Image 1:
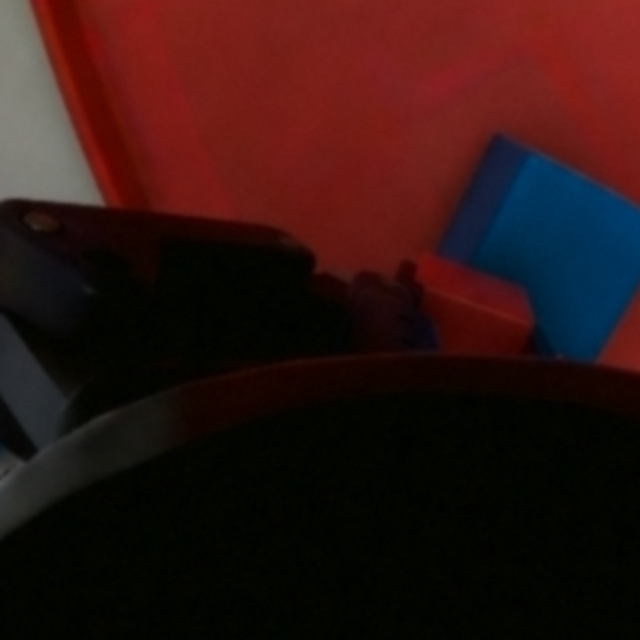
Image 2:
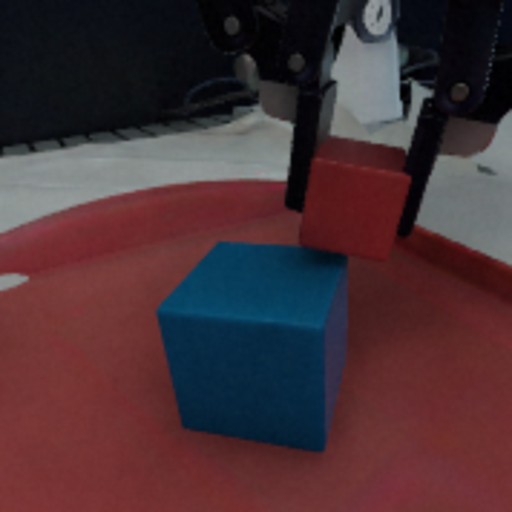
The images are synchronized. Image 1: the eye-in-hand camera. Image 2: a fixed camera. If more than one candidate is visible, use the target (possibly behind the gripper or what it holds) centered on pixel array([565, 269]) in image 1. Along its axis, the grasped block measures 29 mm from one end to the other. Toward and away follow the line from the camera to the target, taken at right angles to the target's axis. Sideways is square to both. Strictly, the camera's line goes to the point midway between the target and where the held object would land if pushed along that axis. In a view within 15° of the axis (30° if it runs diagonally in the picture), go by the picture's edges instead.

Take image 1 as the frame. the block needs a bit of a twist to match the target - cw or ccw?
cw
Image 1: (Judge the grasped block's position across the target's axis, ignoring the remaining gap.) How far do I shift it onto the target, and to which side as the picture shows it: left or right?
32.5 mm to the right
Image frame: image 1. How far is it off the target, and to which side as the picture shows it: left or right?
32.5 mm to the left
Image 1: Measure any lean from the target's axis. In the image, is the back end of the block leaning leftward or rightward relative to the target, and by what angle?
Leftward, 5.4°
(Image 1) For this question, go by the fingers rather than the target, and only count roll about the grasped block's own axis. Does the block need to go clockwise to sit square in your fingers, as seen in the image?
Yes
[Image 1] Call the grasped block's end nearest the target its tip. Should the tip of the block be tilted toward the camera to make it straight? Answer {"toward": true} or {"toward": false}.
{"toward": true}
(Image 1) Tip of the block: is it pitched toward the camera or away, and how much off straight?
Away, 10.2°
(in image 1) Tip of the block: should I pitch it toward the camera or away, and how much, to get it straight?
Toward, 10.2°
